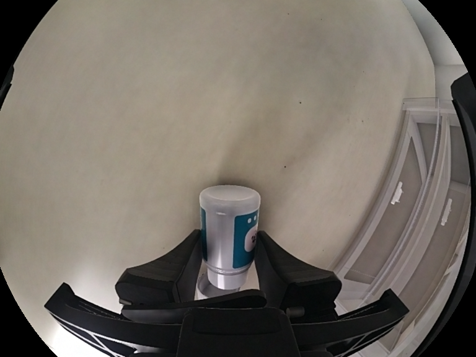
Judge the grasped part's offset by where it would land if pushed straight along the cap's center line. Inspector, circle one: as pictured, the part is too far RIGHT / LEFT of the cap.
Right
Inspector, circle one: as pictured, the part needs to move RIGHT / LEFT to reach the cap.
Left
